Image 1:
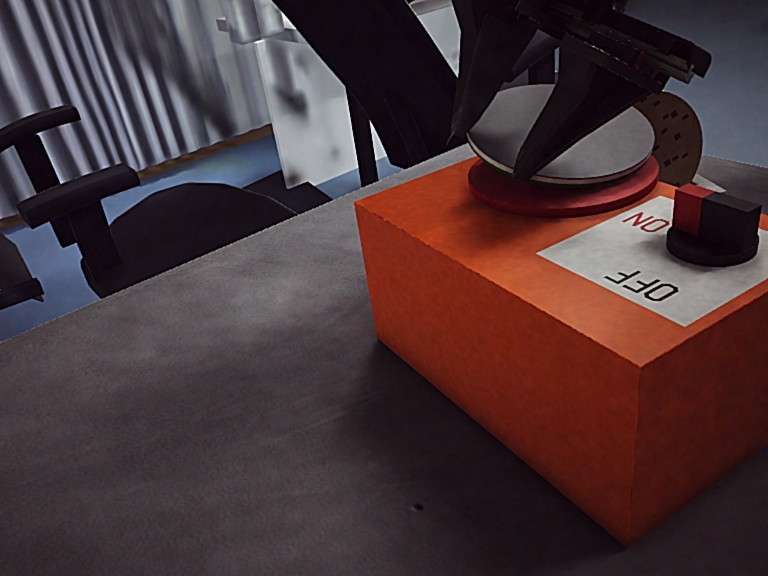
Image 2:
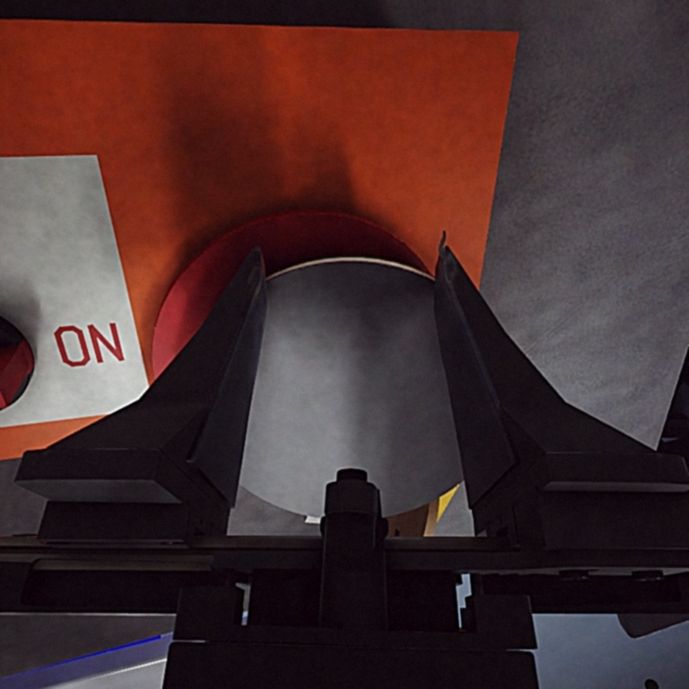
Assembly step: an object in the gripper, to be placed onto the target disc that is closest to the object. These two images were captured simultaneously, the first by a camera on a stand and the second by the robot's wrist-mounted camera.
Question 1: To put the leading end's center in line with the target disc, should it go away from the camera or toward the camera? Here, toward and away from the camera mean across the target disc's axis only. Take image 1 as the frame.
toward
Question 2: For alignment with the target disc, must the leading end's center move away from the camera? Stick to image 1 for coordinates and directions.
no
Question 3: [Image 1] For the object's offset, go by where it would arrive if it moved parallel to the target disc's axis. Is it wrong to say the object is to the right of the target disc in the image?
Yes
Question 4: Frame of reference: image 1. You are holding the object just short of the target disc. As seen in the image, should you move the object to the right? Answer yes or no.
Yes
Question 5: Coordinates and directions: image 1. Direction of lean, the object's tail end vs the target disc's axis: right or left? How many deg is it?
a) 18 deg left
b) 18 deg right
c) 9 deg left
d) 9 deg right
d
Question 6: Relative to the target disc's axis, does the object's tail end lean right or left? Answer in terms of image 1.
right
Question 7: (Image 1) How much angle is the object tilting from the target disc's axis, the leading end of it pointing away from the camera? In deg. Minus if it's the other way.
10
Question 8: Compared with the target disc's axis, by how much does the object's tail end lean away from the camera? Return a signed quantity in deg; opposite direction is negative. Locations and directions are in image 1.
-10
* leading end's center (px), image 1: [557, 135]
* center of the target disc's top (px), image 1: [560, 168]
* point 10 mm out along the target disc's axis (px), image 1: [560, 152]
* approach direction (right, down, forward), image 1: [0.13, 0.85, 0.51]
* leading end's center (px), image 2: [349, 401]
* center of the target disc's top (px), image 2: [308, 360]
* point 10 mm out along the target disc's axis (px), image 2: [313, 374]
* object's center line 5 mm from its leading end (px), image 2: [349, 409]
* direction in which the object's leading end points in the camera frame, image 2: [0.00, -0.48, 0.87]
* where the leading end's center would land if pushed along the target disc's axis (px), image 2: [340, 378]
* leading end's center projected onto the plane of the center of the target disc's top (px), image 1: [557, 158]
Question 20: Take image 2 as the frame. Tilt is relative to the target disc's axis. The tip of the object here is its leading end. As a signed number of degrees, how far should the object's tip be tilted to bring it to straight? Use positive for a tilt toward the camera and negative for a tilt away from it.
+5°
